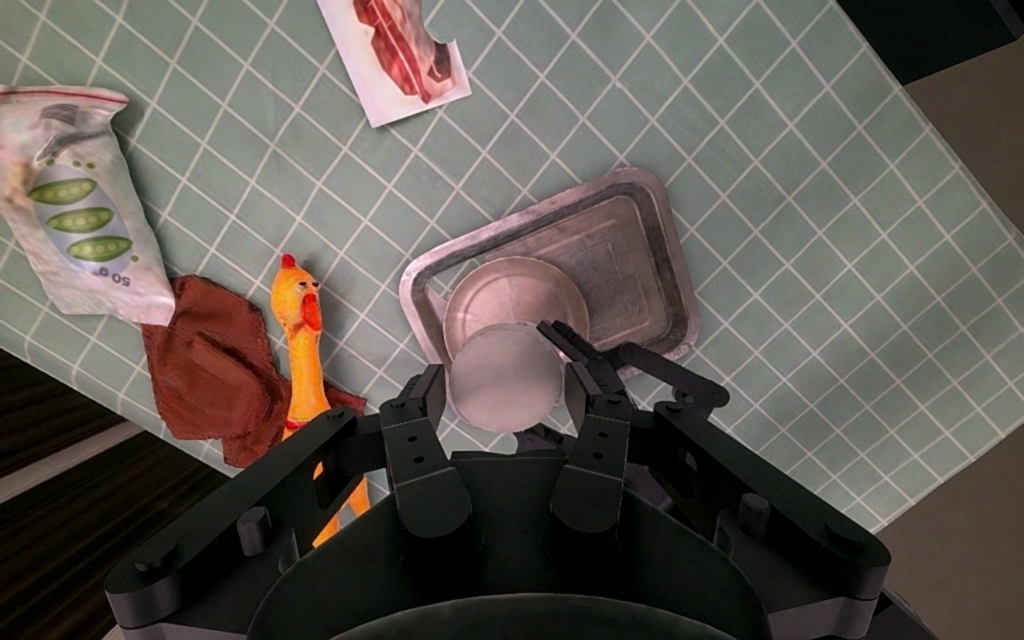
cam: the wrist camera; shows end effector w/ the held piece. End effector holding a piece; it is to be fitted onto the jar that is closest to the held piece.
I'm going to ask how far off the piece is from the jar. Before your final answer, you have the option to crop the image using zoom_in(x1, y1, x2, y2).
zoom_in(380, 250, 590, 460)
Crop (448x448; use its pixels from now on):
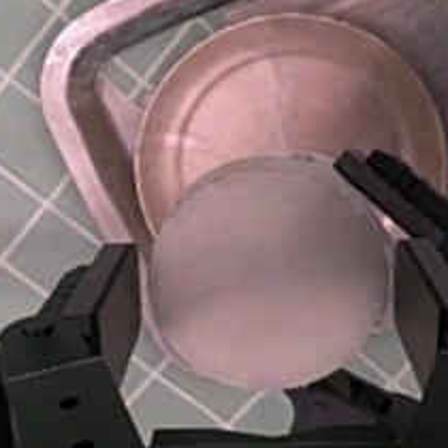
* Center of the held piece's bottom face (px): (275, 268)
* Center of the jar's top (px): (303, 277)
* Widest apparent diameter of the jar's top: 173 px
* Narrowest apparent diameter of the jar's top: 160 px
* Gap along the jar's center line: 16 mm
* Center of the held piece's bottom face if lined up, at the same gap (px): (306, 304)
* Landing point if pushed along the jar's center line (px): (274, 243)
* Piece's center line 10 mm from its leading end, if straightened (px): (275, 286)
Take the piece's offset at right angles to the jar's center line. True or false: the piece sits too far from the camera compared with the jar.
False
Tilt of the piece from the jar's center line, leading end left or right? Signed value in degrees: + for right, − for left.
-1
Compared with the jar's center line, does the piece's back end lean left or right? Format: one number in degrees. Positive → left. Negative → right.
-1
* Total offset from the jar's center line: 12 mm
